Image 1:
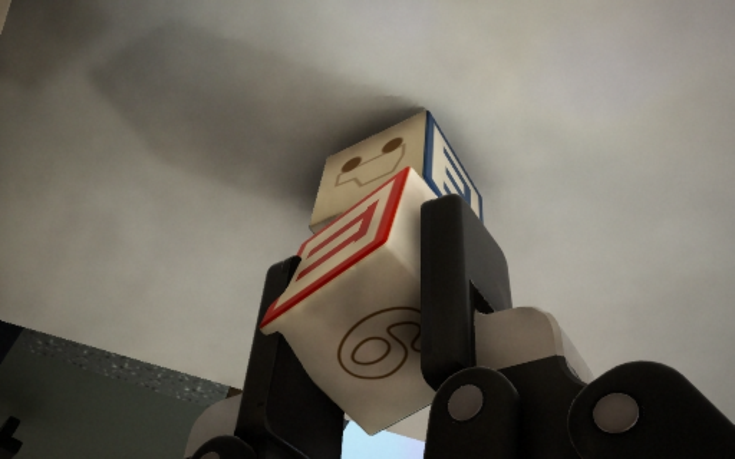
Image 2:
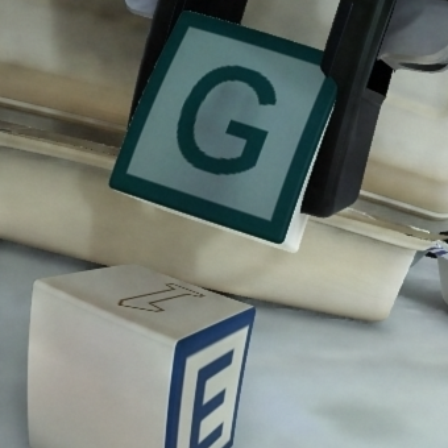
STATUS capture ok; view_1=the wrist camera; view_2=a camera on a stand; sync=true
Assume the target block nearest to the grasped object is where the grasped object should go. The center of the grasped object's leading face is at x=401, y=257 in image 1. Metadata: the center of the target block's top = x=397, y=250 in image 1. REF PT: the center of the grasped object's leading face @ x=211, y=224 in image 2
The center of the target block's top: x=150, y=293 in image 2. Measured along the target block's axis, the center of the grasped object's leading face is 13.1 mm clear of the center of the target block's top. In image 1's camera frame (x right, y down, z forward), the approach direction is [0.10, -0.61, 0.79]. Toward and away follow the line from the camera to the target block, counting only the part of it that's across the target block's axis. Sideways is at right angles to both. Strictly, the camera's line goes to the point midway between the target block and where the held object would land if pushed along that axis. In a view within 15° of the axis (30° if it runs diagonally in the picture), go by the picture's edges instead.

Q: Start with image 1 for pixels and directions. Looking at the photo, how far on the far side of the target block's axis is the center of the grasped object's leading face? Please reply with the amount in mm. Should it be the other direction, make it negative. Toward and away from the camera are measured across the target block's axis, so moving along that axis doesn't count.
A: -8.8

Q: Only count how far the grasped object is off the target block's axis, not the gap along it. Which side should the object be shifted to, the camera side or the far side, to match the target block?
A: The far side, 8.8 mm.

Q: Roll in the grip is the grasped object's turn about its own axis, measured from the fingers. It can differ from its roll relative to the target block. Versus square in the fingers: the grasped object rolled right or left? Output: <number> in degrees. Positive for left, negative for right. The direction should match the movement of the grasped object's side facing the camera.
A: 13

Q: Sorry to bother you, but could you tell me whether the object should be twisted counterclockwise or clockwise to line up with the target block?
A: Clockwise

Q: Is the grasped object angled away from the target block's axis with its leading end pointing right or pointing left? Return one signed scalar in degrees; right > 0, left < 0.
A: 5

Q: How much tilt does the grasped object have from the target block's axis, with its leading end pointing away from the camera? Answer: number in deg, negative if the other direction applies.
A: 8
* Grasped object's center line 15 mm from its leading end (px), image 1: x=390, y=298
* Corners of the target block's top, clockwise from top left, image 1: x=305, y=227, x=424, y=174, x=488, y=273, x=374, y=315
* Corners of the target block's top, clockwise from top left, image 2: x=29, y=277, x=132, y=261, x=259, y=306, x=179, y=343
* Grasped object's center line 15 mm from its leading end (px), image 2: x=240, y=142
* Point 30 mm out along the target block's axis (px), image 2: x=193, y=114
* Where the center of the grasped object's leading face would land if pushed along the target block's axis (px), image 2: x=195, y=297
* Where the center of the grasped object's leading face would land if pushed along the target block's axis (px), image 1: x=404, y=219

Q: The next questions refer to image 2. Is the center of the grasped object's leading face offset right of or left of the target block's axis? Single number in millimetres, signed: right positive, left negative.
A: 8.2

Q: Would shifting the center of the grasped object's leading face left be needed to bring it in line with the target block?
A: Yes
